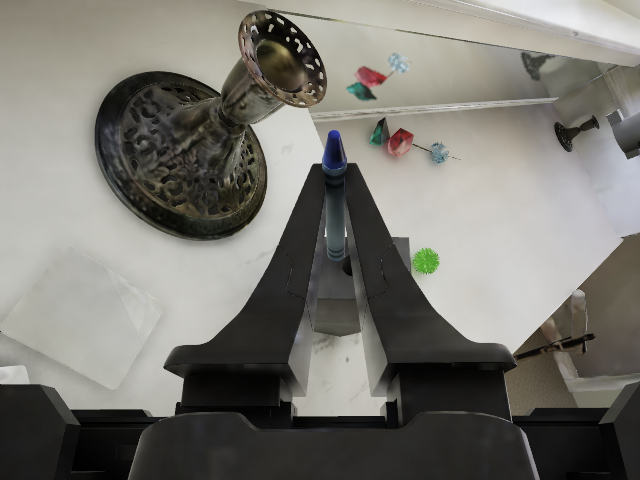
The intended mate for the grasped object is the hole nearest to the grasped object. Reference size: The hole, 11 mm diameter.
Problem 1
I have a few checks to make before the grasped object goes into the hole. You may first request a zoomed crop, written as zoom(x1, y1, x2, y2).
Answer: zoom(300, 200, 400, 300)
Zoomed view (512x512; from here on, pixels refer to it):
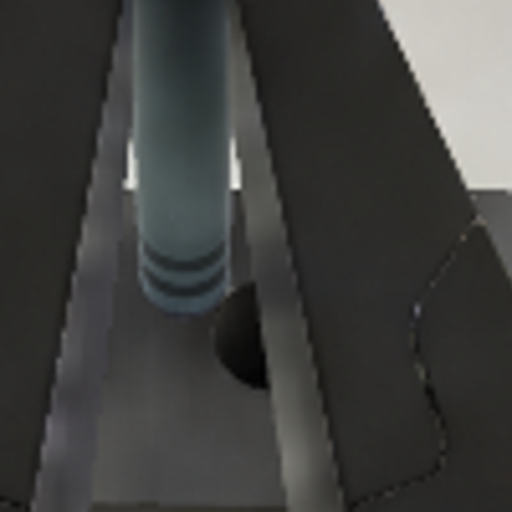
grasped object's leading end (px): [185, 284]
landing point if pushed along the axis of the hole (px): [186, 308]
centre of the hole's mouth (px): [273, 333]
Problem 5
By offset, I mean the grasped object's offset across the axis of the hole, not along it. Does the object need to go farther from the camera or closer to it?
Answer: Closer to the camera, by 2.3 mm.
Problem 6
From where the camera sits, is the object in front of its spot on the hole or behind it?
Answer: behind
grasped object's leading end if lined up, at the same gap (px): [274, 309]
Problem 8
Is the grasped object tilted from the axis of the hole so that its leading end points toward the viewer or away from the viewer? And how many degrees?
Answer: 0°
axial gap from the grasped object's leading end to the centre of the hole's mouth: 5.2 mm
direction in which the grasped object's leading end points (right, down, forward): [0.04, 0.45, 0.89]
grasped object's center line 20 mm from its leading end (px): [183, 180]
